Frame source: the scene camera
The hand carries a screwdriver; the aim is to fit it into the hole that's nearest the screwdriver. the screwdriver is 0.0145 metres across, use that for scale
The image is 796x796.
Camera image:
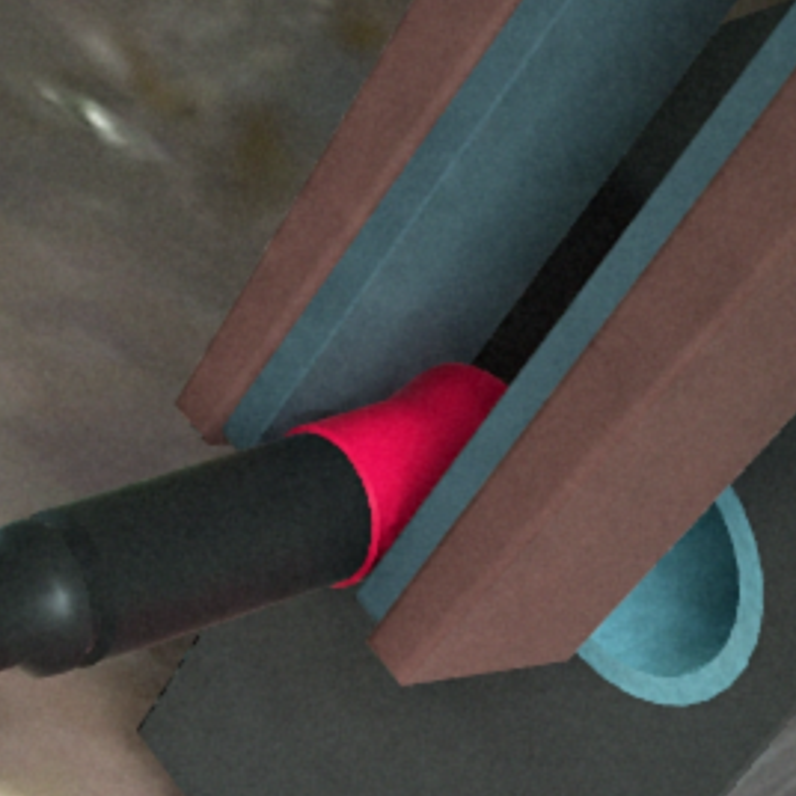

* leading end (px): (479, 456)
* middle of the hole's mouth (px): (639, 553)
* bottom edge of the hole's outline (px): (693, 673)
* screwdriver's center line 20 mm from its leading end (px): (275, 521)
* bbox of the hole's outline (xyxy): [543, 428, 739, 677]
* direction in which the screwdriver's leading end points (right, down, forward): [0.74, -0.25, 0.63]
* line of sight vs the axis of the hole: 47.1°
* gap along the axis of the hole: 11 mm
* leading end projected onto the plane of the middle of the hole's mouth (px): (584, 411)
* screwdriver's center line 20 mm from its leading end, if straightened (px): (283, 541)
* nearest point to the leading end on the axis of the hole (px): (536, 601)
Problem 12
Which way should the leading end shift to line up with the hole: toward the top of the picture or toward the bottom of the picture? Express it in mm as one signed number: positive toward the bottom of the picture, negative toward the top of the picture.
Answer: 11
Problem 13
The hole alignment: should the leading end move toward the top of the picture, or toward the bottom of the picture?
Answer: down
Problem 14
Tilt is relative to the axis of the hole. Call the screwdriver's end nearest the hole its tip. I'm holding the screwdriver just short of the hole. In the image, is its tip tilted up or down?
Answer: Down
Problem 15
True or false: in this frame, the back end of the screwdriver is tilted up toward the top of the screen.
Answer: True
